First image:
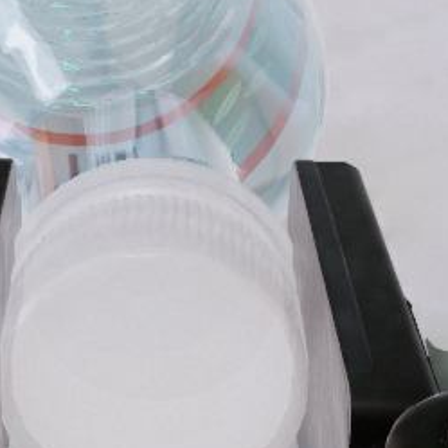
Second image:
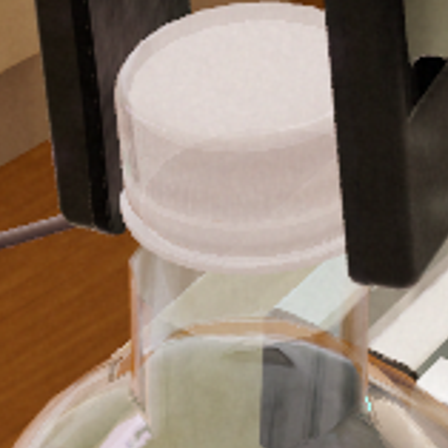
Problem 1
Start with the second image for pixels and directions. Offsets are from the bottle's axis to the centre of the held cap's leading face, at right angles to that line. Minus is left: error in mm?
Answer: 0.8 mm
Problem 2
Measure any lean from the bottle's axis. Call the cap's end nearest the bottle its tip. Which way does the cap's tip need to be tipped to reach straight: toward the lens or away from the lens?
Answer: Away from the lens, by 3°.
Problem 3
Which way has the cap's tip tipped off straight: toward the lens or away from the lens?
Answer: Toward the lens, by 3°.
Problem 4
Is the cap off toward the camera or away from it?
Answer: away
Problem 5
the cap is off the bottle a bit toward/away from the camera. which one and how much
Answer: away, 1.3 mm
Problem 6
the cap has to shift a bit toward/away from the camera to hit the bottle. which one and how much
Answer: toward, 1.3 mm
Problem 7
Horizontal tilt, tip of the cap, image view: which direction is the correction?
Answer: Left
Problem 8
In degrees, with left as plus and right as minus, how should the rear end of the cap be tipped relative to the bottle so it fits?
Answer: -6°
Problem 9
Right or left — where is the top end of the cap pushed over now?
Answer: It is pushed over to the left.
